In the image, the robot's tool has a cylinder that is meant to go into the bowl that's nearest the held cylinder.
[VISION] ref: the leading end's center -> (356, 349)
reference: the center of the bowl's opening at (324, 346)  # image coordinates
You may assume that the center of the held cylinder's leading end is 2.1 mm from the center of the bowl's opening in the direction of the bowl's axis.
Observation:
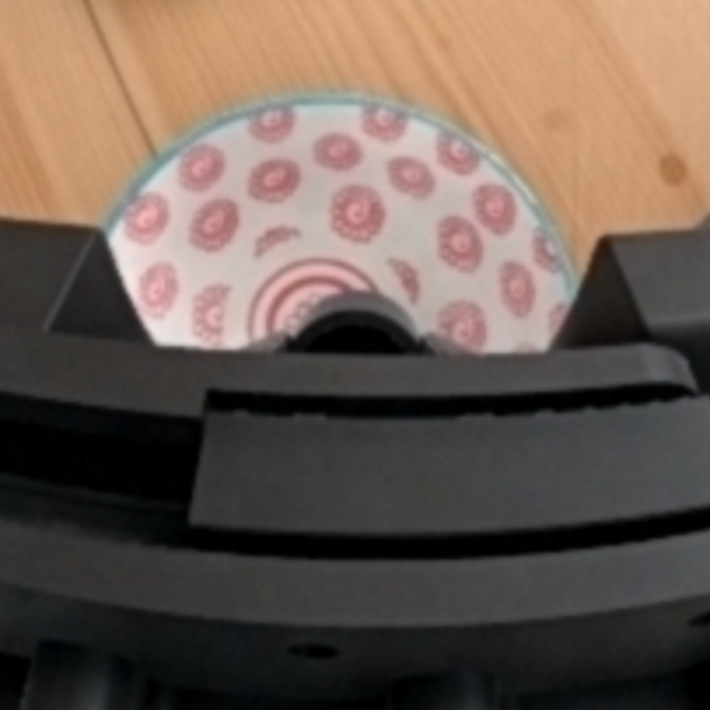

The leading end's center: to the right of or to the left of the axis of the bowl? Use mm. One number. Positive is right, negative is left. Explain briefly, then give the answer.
Leading end at (356, 349), bowl at (324, 346)
Gap along the axis ≈ 2.1 mm
Pushed straight in, it lands at (356, 348)
Its miss has a component of 32.1 px right
Scale that way ≈ 4.37 px/mm
Offset = 32.1 / 4.37 = 7.3 mm
Answer: 7.3

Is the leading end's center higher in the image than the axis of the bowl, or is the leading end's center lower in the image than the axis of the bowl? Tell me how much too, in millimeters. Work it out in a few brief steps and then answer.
Leading end at (356, 349), bowl at (324, 346)
Gap along the axis ≈ 2.1 mm
Pushed straight in, it lands at (356, 348)
Its miss has a component of 1.9 px toward the bottom of the picture
Scale that way ≈ 4.19 px/mm
Offset = 1.9 / 4.19 = 0.5 mm
Answer: 0.5 mm lower

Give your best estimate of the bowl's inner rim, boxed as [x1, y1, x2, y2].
[87, 105, 568, 568]

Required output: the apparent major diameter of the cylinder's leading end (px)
128

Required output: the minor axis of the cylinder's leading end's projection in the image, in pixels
119
